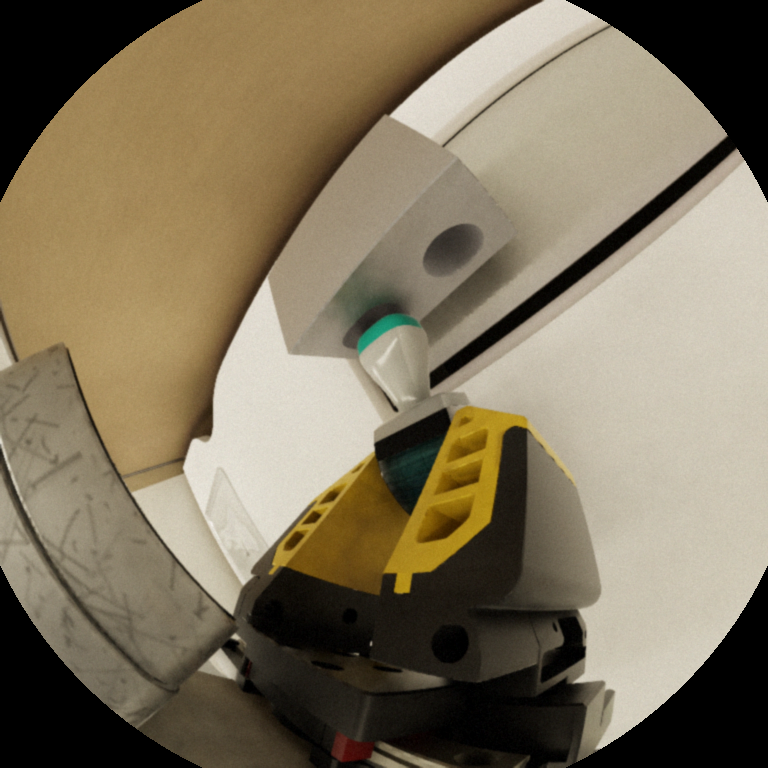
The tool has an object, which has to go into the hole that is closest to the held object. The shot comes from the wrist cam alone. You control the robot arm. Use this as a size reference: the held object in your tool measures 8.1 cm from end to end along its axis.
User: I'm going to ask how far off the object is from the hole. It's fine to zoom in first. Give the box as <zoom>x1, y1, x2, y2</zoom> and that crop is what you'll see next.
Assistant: <zoom>280, 240, 550, 510</zoom>
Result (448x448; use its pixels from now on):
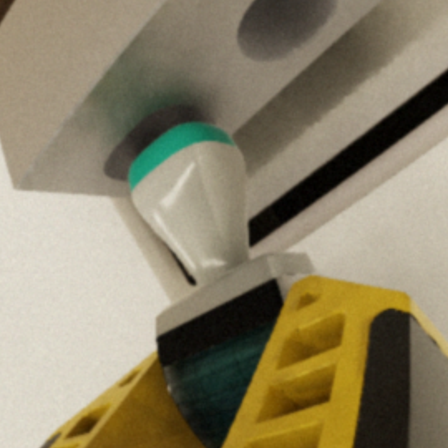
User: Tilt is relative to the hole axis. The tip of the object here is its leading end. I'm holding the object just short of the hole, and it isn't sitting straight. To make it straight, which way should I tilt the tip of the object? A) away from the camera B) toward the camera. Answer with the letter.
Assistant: A
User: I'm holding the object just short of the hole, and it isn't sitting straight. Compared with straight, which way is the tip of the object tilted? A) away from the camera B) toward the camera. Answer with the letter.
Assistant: B
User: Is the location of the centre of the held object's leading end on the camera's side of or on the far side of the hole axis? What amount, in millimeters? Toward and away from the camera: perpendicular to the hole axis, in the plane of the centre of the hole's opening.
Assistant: camera's side, 1.8 mm
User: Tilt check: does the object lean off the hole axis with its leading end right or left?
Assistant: right
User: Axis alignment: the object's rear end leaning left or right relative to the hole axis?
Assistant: left
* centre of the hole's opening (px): (160, 146)
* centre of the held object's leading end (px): (174, 145)
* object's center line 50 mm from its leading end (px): (247, 333)
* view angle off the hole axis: 59°
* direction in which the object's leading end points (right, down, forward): [-0.32, -0.89, 0.31]
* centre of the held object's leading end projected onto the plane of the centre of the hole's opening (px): (170, 137)
